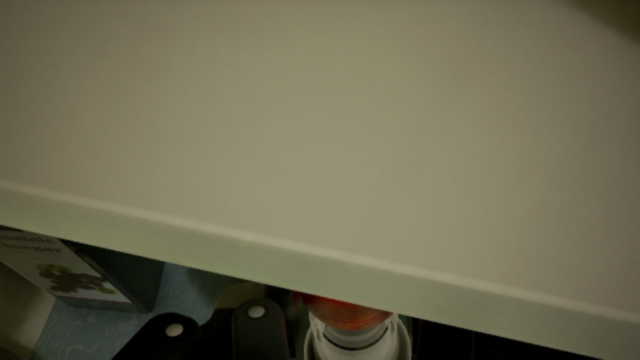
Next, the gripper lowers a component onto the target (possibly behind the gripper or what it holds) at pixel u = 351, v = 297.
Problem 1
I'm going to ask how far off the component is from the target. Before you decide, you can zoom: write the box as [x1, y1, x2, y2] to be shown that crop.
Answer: [230, 150, 440, 360]
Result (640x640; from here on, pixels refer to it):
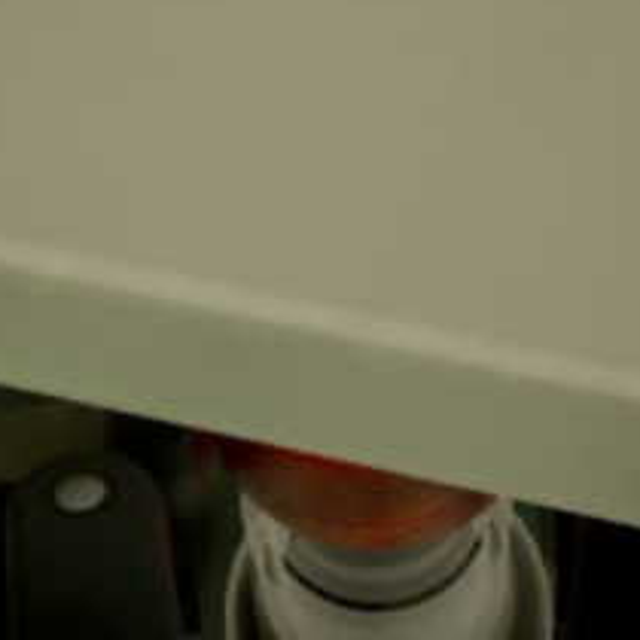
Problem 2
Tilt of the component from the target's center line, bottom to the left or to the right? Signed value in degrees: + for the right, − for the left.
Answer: -0.7
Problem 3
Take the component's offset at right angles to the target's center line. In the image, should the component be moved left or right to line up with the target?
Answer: Left
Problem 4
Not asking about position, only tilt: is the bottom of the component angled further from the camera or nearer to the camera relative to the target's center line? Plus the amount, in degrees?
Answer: 1.4° nearer
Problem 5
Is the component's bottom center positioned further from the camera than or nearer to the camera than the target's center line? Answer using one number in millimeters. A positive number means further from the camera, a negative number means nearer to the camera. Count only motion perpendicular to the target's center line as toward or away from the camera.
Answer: -4
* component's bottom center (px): (372, 385)
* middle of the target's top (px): (371, 448)
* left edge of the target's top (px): (251, 459)
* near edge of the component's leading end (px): (389, 550)
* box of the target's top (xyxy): [252, 336, 489, 566]
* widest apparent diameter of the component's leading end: 336 px
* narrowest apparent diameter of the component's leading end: 316 px
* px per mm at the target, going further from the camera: 8.9
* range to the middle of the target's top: 22.7 cm
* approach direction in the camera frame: [0.07, 0.46, 0.89]
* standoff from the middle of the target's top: 33 mm
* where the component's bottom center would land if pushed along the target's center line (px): (381, 484)
